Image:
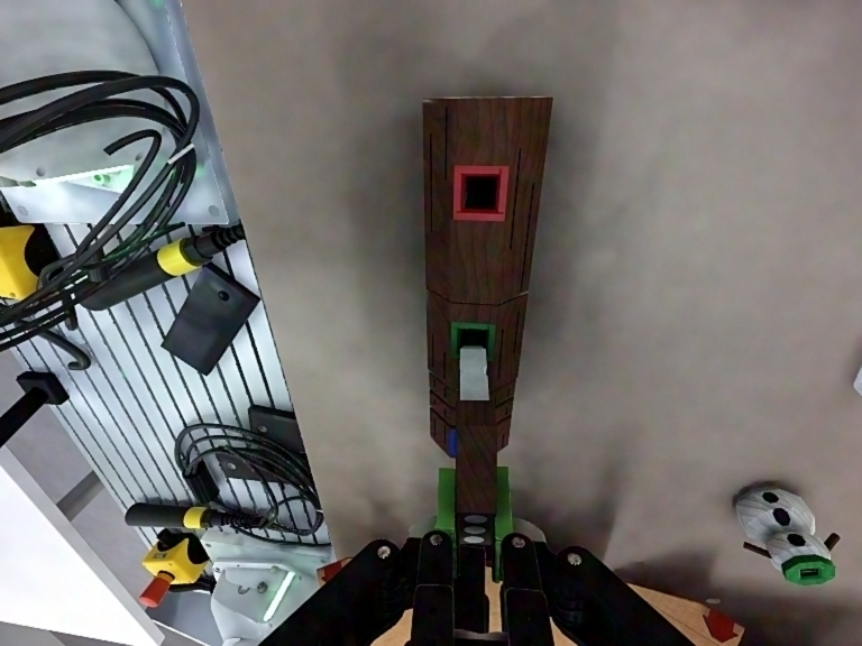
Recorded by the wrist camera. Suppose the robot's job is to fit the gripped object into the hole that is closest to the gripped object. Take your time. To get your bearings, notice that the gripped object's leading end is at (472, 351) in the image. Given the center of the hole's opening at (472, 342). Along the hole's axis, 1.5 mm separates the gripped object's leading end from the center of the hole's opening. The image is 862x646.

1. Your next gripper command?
Swing the gripped object's rear end 6° to the left and 14° nearer to the camera, pivoting on its leading end. Shift the gripped object 4.5 mm nearer to the camera. Then slide it straight in.
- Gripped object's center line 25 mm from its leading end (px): (473, 394)
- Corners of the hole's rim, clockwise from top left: (458, 328), (488, 330), (486, 355), (457, 352)
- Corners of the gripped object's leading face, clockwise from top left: (462, 344), (483, 344), (482, 358), (461, 358)
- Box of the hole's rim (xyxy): [457, 328, 488, 355]
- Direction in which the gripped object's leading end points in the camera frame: [0.05, -0.71, 0.71]
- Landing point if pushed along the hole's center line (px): (472, 349)
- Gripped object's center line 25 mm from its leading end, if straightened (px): (468, 383)
